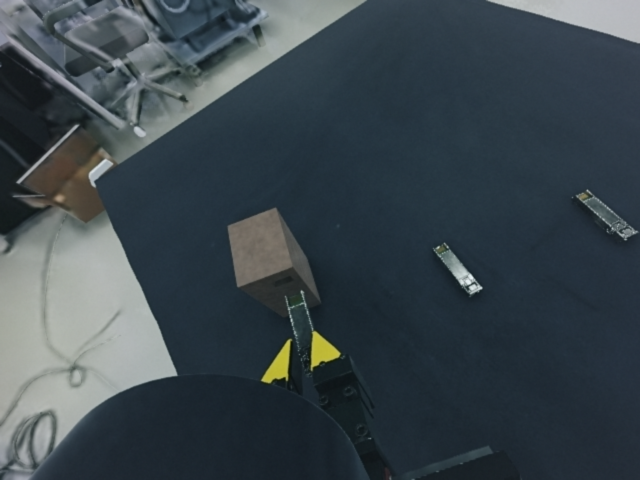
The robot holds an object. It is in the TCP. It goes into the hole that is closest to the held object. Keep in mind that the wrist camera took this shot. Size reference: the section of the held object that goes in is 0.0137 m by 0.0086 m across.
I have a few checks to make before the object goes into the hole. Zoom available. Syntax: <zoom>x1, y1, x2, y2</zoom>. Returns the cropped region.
<zoom>240, 260, 350, 370</zoom>
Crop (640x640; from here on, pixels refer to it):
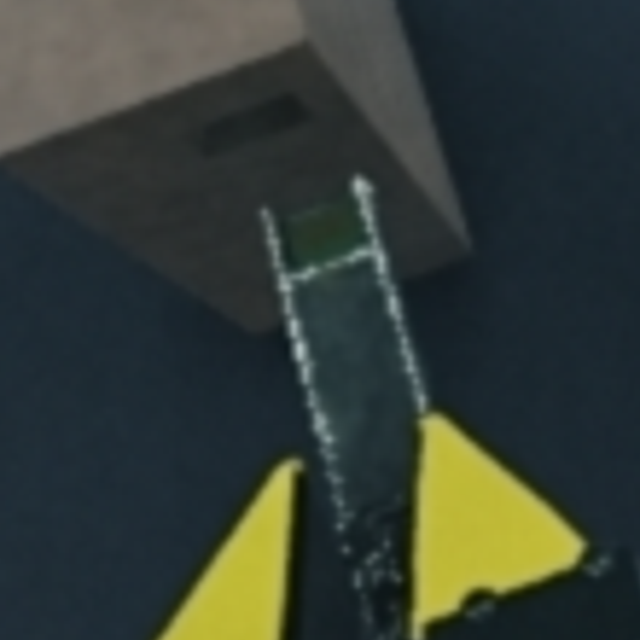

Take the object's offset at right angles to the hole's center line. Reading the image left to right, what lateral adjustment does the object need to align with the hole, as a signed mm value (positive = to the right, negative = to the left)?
-6.3 mm

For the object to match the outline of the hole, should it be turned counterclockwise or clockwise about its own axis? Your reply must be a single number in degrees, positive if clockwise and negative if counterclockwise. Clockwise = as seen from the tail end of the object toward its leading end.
-1

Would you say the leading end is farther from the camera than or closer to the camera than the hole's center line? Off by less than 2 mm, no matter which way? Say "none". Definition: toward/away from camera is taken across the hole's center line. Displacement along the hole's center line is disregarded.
none

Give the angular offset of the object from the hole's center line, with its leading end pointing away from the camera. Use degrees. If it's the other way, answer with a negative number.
3

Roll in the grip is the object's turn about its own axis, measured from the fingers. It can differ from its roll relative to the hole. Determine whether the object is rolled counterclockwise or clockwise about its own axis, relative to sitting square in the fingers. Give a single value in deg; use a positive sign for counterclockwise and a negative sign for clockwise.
-3
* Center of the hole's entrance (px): (249, 126)
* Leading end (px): (318, 200)
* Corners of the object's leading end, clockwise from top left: (259, 208), (359, 170), (375, 192), (278, 228)
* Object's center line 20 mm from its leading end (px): (358, 346)
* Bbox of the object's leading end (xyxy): [259, 170, 375, 228]
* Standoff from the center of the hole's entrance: 12.9 mm
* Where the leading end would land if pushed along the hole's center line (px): (294, 111)
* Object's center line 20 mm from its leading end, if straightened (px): (358, 348)
